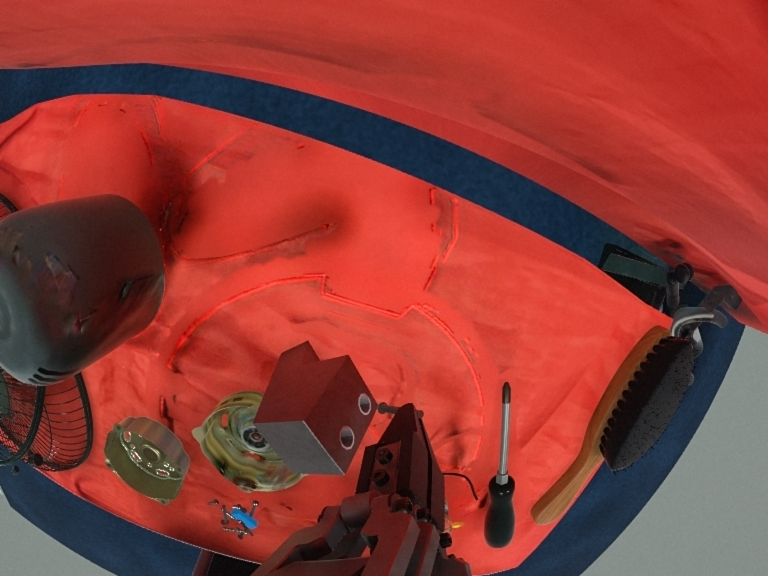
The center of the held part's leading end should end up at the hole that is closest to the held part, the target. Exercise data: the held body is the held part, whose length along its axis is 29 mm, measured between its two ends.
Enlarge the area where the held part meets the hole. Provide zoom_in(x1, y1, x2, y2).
zoom_in(350, 370, 450, 470)
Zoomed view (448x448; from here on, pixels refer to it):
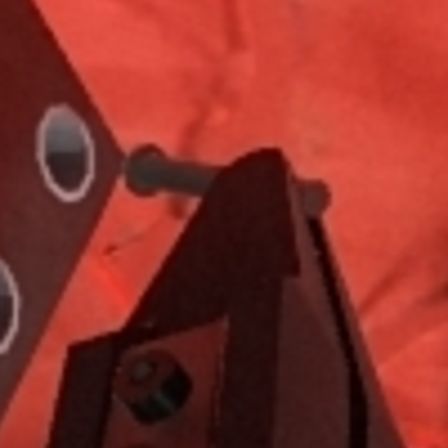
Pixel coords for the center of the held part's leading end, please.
[135, 168]
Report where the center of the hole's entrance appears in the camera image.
[66, 153]
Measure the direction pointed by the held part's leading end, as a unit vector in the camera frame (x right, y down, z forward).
[-0.64, 0.15, 0.75]
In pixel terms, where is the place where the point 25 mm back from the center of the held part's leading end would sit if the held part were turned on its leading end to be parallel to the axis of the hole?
[335, 138]
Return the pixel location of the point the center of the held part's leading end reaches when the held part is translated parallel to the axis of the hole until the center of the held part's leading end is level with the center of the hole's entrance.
[69, 177]
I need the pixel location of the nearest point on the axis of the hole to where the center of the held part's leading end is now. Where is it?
[132, 143]
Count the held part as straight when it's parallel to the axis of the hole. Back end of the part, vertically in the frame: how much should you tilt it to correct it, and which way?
11°, up
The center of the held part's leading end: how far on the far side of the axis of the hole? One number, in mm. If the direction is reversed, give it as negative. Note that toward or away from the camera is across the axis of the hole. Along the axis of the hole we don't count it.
-0.1
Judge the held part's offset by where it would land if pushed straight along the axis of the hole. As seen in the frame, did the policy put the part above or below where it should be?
Below
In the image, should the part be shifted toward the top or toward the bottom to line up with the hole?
Toward the top
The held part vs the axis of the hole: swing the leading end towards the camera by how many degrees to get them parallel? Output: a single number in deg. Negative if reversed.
21
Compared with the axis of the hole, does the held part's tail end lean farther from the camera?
no
